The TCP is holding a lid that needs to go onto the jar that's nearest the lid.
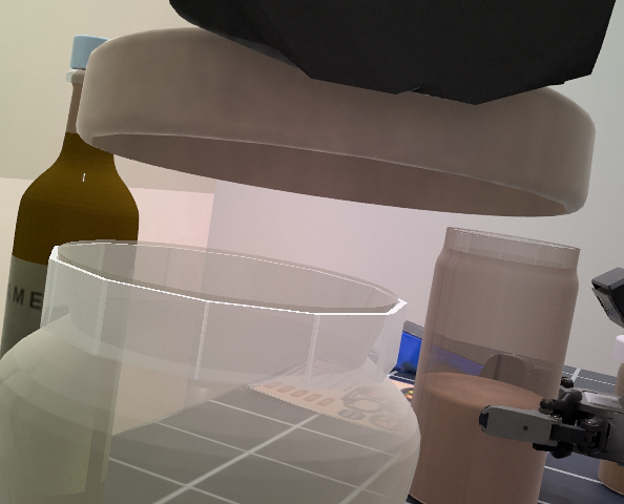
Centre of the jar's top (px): x=229, y=273
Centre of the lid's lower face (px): x=323, y=181
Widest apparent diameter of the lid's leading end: 513 px
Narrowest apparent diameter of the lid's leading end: 48 px
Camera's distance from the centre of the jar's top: 17.6 cm
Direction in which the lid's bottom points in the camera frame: [-0.15, 0.99, 0.01]
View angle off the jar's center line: 82.4°
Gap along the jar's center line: 23 mm
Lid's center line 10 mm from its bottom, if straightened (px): x=331, y=135
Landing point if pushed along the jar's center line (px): x=307, y=285
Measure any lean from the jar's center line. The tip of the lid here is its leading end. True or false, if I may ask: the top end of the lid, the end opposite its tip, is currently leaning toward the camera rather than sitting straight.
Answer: False
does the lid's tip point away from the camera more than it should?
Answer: no
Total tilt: 5.2°
